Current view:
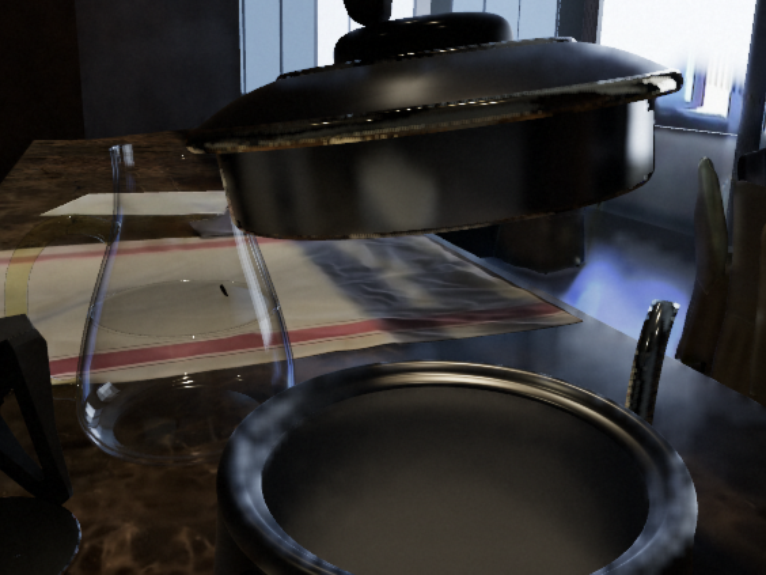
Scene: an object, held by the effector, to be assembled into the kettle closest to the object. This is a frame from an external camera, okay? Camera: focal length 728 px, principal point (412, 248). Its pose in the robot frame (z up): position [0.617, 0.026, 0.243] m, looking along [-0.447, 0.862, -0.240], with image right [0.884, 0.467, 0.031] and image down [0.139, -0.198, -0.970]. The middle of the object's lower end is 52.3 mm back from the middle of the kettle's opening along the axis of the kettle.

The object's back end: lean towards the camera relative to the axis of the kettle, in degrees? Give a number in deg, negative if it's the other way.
-1

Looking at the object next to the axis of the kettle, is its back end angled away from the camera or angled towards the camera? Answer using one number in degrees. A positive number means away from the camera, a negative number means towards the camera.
1

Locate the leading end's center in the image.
(440, 192)

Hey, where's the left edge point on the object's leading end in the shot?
(241, 215)

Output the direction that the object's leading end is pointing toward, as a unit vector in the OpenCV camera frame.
[0.13, 0.97, 0.22]

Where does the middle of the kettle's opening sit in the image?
(453, 445)

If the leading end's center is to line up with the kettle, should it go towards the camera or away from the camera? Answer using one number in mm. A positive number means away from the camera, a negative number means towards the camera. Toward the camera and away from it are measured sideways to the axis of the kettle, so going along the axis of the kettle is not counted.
8.7

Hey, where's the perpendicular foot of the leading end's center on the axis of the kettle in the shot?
(466, 185)

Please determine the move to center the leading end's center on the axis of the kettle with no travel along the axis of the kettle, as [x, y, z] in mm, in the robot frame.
[0.6, 9.8, 0.0]

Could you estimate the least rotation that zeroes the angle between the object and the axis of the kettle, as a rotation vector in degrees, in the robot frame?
[-3, 8, 0]

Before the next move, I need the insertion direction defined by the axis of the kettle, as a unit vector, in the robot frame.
[0.00, 0.00, -1.00]

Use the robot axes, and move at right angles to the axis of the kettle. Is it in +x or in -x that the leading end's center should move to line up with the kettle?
+x

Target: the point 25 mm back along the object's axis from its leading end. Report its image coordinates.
(422, 41)

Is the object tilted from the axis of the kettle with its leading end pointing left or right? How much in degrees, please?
Right, 9 degrees
